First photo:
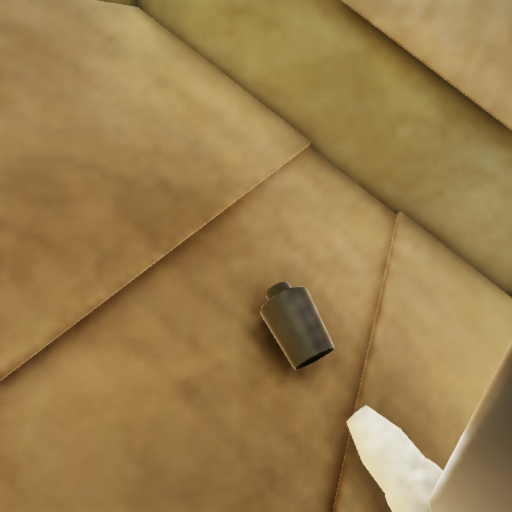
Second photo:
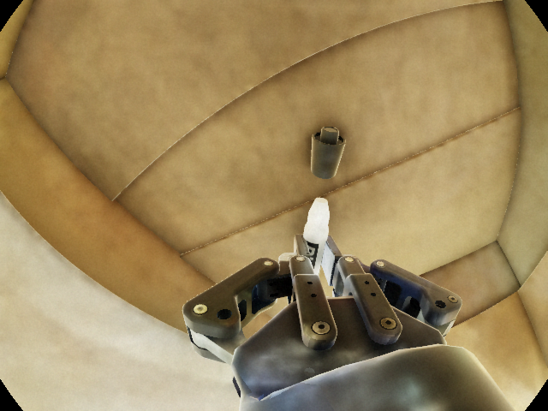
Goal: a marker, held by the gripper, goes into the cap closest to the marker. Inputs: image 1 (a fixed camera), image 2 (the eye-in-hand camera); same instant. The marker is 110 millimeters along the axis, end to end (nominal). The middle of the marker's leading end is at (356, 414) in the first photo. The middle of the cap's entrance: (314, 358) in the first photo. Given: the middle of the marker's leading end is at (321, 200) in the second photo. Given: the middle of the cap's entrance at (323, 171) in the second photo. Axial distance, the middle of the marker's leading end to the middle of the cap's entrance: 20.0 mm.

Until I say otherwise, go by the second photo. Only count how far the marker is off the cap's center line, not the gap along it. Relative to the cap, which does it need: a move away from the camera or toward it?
away
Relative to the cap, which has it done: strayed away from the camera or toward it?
toward
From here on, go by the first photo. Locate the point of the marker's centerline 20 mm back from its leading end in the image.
(409, 481)
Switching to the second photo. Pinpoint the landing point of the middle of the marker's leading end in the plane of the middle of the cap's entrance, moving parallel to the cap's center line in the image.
(326, 174)
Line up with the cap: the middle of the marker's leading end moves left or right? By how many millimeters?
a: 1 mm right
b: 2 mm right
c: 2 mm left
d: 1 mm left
c
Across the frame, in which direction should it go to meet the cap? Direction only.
left
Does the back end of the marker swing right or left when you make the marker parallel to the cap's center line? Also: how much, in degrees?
Left, 3°
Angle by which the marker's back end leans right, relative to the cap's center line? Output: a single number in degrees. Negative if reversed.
3
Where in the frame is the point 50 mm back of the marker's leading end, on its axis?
(311, 259)
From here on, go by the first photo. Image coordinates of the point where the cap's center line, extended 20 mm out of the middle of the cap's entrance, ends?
(347, 418)
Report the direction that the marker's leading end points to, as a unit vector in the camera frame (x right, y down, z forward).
[-0.52, -0.60, 0.60]
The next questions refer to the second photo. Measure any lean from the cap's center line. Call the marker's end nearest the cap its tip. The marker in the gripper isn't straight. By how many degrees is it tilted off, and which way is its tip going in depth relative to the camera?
15°, tip away from the camera
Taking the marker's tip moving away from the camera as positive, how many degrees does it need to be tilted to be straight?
-15°
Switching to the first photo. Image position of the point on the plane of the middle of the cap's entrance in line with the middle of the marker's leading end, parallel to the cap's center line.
(322, 353)
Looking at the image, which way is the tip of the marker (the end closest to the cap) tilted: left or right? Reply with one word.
left
